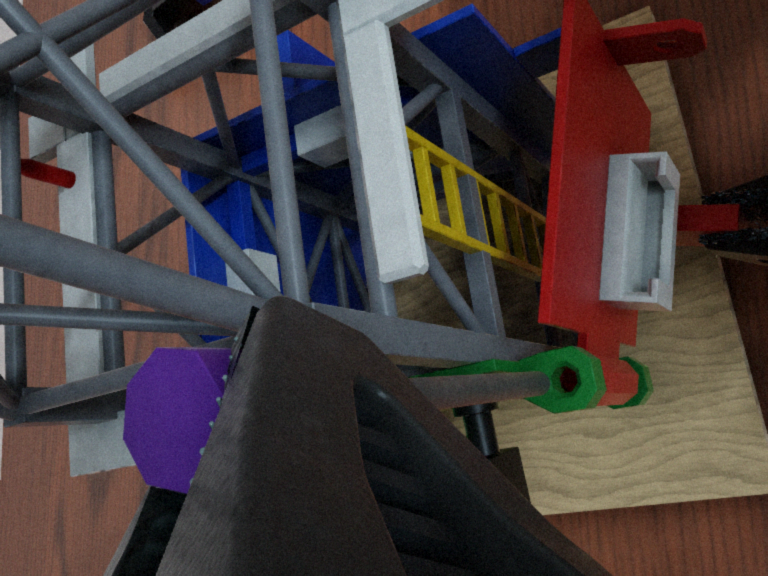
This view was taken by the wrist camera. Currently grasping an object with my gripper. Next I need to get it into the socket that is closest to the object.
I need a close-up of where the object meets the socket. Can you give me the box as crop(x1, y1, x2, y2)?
crop(500, 330, 600, 430)
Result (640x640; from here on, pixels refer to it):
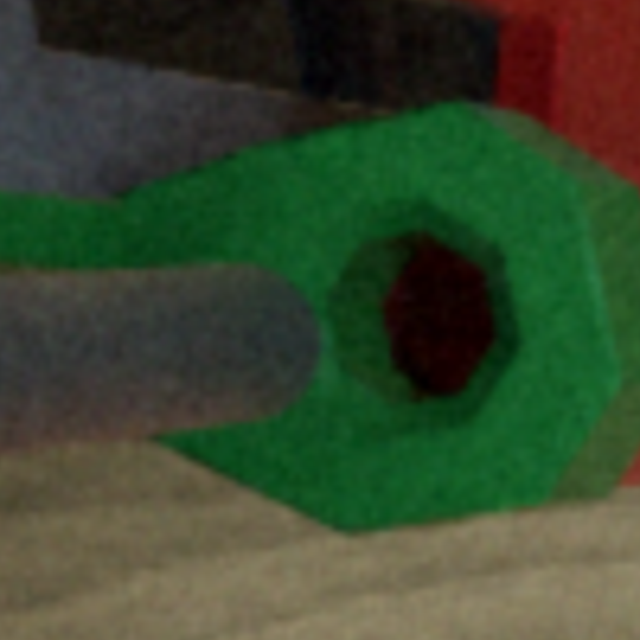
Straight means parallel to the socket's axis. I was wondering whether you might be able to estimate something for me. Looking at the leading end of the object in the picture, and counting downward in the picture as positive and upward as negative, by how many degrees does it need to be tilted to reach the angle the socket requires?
+3°
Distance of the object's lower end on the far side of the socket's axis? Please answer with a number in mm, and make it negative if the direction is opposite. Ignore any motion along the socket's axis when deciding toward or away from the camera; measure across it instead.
3.2
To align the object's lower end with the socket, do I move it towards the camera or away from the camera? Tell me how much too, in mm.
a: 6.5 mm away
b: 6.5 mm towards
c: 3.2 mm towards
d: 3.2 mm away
c
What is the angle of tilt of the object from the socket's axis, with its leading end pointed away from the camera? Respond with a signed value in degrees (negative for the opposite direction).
0
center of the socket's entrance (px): (399, 317)
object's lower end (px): (295, 336)
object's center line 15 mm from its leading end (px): (160, 349)
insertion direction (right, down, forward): [0.52, 0.13, 0.85]
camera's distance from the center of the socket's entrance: 18.7 cm
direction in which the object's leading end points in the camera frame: [0.52, 0.08, 0.85]
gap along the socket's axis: 3.0 mm
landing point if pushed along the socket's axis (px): (319, 337)
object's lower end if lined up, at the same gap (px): (376, 316)
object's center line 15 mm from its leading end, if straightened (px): (163, 331)
